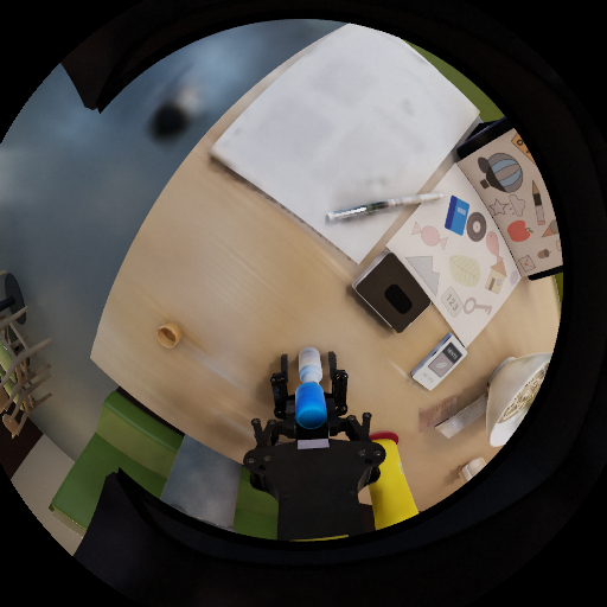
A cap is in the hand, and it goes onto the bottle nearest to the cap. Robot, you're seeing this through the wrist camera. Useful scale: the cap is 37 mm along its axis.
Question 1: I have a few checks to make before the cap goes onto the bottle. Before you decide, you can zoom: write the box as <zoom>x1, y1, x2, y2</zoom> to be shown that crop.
<zoom>260, 340, 380, 460</zoom>
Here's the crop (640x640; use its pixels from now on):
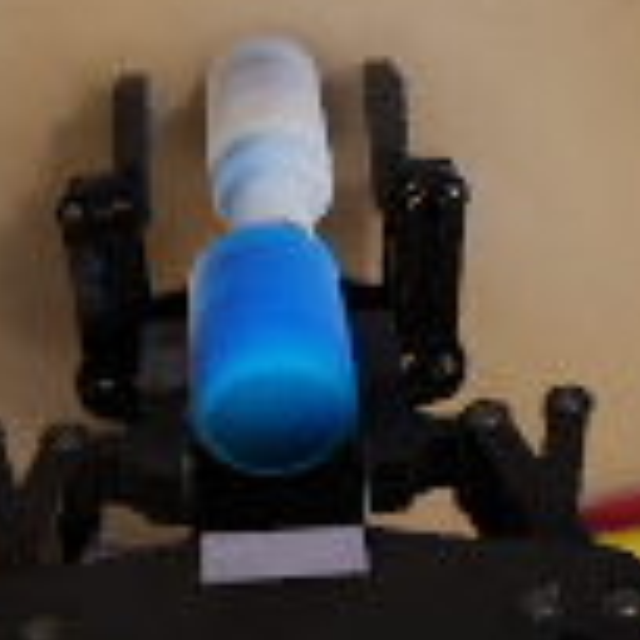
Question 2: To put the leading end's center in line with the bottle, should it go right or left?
Right
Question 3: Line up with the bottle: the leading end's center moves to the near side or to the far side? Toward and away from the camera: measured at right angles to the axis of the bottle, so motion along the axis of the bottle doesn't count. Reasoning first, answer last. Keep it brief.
Leading end at (263, 284), bottle at (276, 243)
Gap along the axis ≈ 29.6 mm
Pushed straight on, it lands at (256, 182)
Its miss has a component of 61.7 px to the near side
Scale that way ≈ 3.87 px/mm
Offset = 61.7 / 3.87 = 15.9 mm
Final answer: Far side
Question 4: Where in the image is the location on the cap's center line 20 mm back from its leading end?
(269, 353)
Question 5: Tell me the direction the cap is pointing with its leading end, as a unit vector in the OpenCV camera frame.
[-0.02, -0.21, 0.98]
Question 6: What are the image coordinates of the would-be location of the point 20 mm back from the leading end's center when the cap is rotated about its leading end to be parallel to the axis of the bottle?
(269, 365)
